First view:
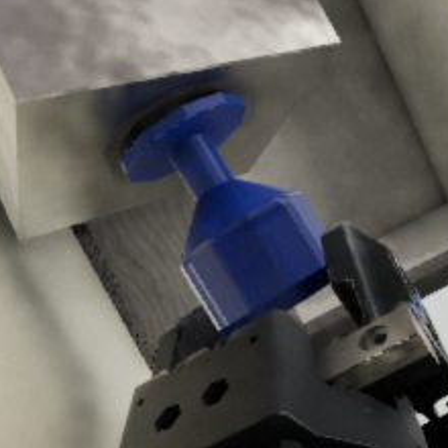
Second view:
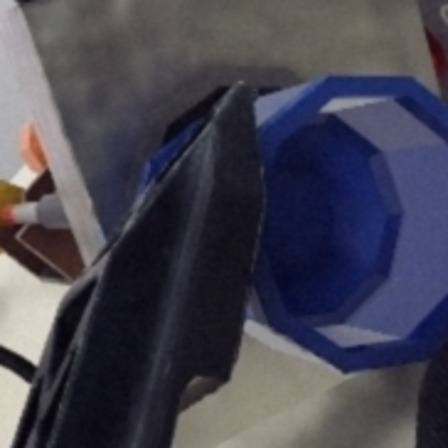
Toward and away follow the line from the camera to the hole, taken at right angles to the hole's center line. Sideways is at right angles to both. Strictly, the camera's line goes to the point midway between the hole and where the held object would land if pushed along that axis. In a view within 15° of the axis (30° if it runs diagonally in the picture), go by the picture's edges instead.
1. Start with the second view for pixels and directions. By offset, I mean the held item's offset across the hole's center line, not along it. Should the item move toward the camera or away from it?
away
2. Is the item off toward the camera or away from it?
toward
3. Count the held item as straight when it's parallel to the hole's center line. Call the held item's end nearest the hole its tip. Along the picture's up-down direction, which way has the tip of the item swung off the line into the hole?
Downward
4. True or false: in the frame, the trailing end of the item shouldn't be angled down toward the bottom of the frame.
False
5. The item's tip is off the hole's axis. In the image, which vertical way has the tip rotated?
Down
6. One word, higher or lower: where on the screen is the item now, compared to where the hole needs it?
lower
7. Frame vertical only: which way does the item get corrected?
Toward the top
